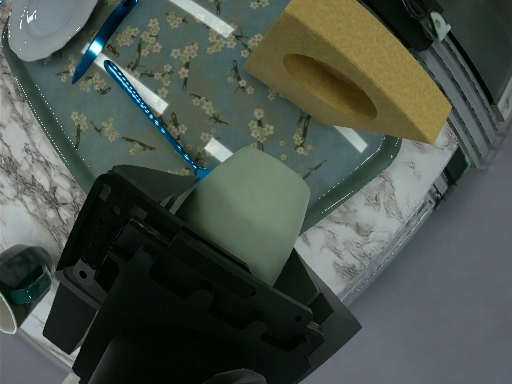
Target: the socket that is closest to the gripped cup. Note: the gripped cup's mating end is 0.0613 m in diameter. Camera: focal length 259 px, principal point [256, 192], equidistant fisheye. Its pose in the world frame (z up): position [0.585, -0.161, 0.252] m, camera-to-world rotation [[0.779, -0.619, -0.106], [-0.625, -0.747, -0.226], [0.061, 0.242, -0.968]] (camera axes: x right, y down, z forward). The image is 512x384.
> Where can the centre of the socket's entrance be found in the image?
[328, 88]

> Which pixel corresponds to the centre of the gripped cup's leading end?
[275, 171]

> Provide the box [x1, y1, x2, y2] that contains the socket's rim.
[282, 53, 376, 120]

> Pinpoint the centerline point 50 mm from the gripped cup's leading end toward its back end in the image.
[228, 241]

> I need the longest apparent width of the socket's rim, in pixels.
110 px

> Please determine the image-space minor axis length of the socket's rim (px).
34 px

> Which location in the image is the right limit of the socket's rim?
[373, 119]

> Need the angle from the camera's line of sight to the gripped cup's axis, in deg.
76°

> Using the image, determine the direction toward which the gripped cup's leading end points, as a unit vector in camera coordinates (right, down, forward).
[0.55, -0.82, 0.14]

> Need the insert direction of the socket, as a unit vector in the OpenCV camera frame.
[0.54, -0.83, -0.17]

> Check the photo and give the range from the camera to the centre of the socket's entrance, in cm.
15.3 cm

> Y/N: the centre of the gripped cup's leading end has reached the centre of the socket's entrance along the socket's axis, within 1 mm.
No

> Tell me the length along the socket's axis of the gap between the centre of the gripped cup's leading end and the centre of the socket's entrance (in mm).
57.5 mm

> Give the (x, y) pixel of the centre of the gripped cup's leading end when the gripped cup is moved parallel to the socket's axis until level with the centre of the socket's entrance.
[326, 92]

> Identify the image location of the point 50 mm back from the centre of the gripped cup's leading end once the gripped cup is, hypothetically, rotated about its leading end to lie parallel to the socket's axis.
[232, 237]

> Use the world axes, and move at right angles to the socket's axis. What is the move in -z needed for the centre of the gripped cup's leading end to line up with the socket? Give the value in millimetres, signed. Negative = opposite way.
-9.6

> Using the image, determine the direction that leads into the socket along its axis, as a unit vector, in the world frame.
[0.95, 0.32, 0.00]

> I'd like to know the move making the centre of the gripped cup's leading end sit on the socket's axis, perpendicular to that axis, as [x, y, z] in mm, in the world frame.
[-0.7, 2.1, 9.6]

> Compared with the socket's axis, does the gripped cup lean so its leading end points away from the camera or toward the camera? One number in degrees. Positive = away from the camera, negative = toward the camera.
18

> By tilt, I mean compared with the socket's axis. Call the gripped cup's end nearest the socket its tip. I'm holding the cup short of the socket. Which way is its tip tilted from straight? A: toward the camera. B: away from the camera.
B

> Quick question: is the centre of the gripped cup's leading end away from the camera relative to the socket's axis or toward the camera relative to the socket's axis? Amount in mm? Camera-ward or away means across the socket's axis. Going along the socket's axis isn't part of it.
Away, 9.8 mm

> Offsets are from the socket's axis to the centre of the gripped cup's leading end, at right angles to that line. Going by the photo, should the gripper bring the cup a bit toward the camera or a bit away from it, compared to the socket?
A bit toward the camera, 9.8 mm.

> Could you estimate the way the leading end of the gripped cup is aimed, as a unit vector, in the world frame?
[0.92, 0.24, -0.30]

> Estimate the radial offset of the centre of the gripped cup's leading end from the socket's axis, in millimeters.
9.8 mm

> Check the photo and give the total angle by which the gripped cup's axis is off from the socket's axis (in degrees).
18°
